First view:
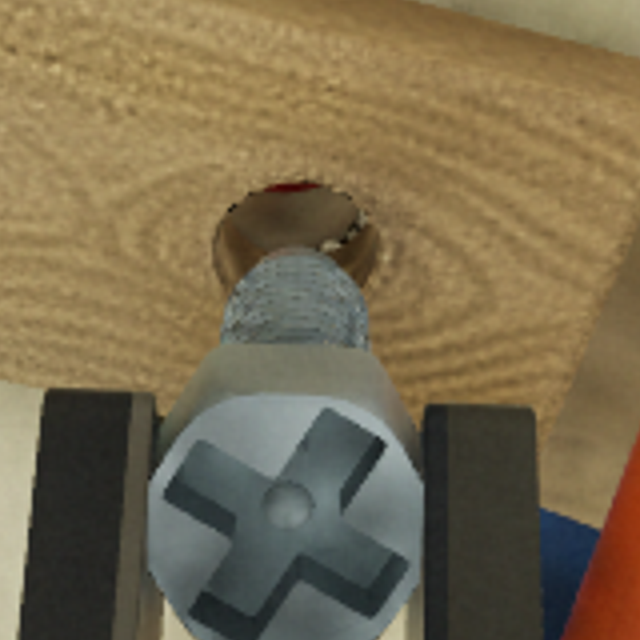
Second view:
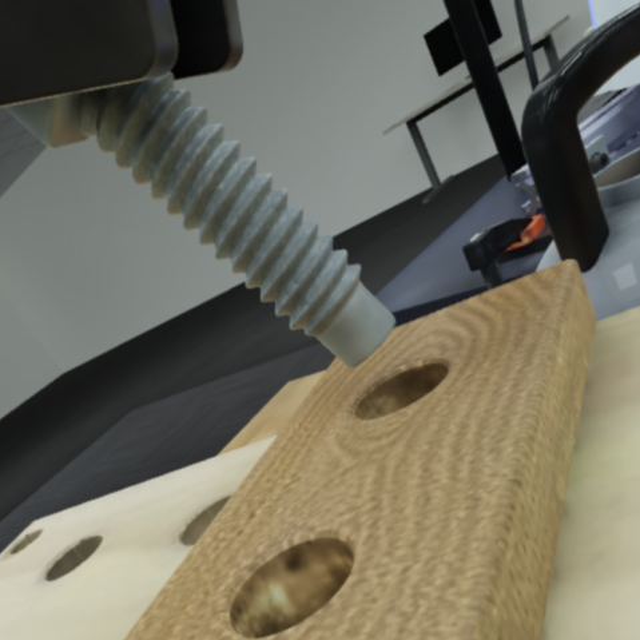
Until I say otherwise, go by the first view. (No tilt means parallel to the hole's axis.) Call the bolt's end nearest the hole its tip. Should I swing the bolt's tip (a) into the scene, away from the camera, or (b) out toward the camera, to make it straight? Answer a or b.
b
